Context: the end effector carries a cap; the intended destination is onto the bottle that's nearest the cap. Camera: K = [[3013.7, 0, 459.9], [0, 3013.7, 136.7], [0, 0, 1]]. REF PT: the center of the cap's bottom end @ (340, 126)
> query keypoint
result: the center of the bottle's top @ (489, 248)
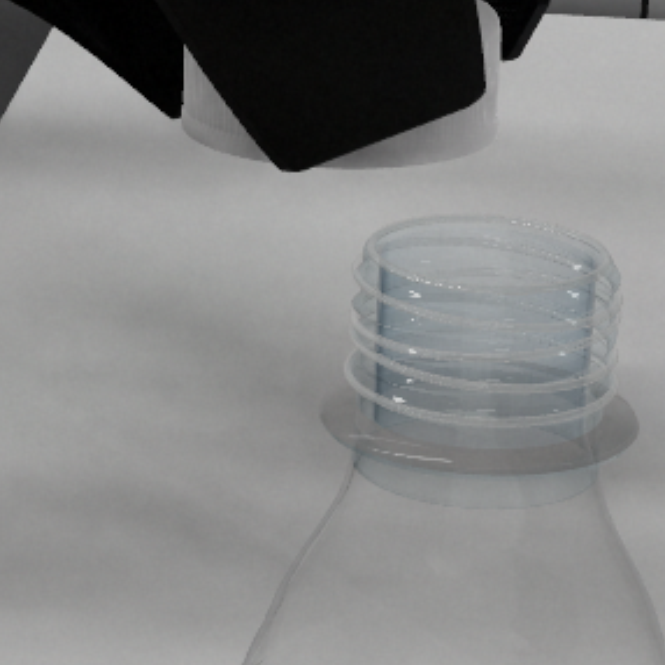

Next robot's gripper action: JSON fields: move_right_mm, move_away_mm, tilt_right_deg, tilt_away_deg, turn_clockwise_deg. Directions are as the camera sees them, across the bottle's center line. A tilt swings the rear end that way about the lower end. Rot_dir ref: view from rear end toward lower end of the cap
{"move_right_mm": 15.4, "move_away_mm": -0.5, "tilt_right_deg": 1, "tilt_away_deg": 0, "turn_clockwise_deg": 0}
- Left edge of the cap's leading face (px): (181, 120)
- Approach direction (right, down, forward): [-0.06, 0.96, 0.26]
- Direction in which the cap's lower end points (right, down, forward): [-0.03, 0.97, 0.26]
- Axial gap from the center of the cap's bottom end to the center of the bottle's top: 11.6 mm
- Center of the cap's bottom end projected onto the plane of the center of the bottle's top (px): (335, 238)
